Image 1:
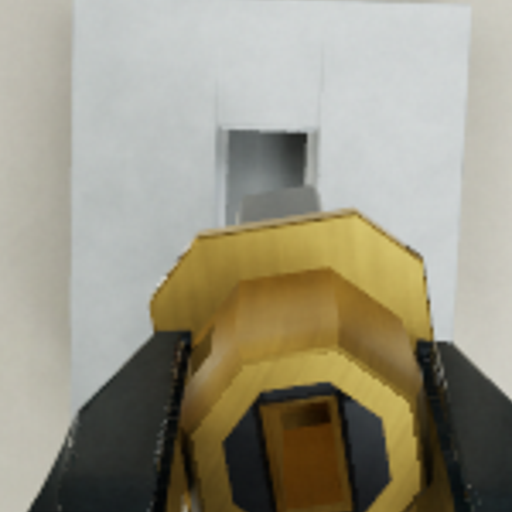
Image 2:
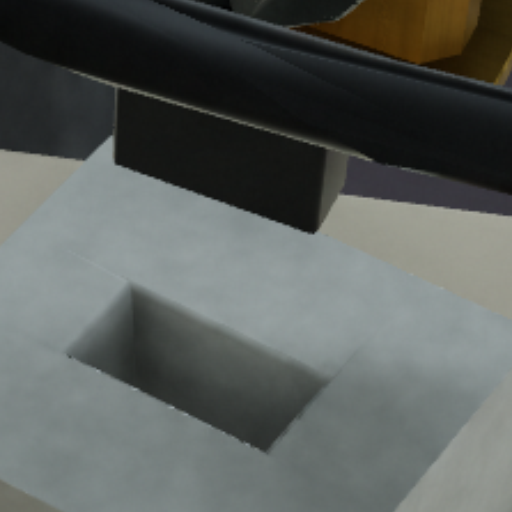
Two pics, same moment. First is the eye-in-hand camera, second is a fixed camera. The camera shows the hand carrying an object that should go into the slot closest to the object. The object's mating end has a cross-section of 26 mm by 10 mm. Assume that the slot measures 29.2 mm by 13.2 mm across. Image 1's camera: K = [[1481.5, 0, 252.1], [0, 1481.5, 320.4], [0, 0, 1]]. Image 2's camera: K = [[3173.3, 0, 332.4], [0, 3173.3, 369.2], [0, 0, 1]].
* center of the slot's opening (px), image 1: (264, 231)
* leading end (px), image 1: (293, 290)
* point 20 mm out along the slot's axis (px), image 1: (264, 252)
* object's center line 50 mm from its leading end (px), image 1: (304, 433)
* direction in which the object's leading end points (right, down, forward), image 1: [0.01, -0.28, 0.96]
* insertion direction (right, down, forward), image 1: [0.01, -0.19, 0.98]
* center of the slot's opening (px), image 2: (196, 365)
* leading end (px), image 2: (228, 176)
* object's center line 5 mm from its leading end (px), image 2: (230, 146)
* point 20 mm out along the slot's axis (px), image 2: (191, 251)
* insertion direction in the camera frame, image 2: [0.00, 0.67, 0.74]
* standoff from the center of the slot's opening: 31.1 mm
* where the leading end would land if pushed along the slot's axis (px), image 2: (233, 356)
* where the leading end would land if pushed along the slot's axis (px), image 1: (289, 254)
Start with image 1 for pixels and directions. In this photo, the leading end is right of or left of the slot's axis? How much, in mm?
right, 3.6 mm
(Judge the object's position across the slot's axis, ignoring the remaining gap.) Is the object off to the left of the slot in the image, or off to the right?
It's off to the right.
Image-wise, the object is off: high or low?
Low
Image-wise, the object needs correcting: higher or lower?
Higher
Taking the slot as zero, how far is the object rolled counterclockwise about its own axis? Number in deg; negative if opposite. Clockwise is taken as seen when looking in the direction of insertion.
10.6
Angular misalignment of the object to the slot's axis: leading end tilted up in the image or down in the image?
up
